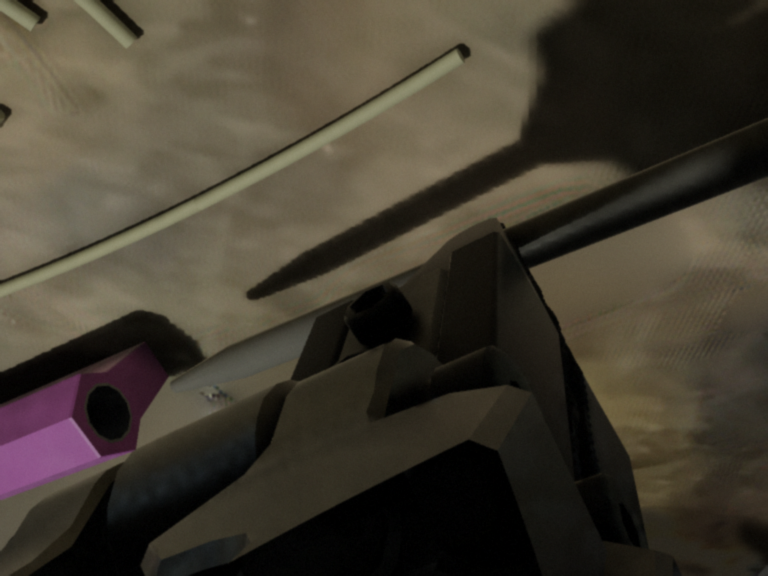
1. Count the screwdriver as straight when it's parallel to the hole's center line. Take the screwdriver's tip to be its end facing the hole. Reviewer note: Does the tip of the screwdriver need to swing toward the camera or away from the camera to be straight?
The tip needs to swing 8° toward the camera.

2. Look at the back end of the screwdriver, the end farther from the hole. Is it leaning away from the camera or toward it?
Toward it

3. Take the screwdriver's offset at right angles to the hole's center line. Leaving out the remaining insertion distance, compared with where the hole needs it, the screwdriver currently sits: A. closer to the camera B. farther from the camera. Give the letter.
A
